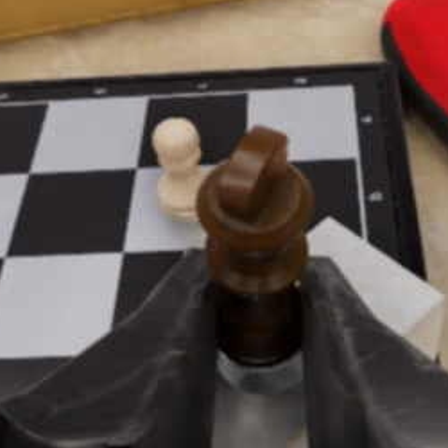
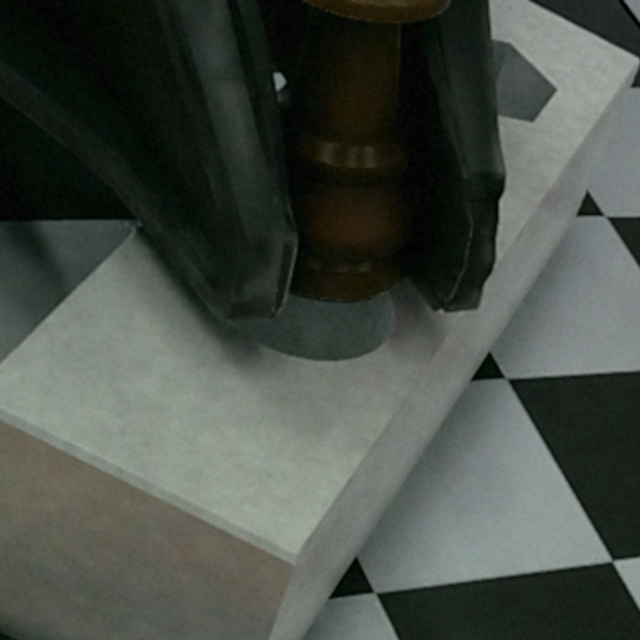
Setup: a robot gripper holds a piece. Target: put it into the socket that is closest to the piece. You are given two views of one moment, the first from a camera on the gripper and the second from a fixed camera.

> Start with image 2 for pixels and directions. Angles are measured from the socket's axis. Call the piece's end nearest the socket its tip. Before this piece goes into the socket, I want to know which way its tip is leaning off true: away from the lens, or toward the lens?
Toward the lens

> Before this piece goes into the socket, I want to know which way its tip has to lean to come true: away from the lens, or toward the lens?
Away from the lens

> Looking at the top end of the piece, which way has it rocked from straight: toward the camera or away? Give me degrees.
Away from the camera, 5°

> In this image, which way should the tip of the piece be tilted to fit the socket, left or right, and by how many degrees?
Left, 8 degrees

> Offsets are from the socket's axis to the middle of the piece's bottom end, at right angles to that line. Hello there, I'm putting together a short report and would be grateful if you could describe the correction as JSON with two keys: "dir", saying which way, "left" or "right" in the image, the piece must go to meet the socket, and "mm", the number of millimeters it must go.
{"dir": "left", "mm": 1}

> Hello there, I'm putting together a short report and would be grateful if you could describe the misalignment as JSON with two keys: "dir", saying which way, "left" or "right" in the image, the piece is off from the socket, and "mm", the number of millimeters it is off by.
{"dir": "right", "mm": 1}
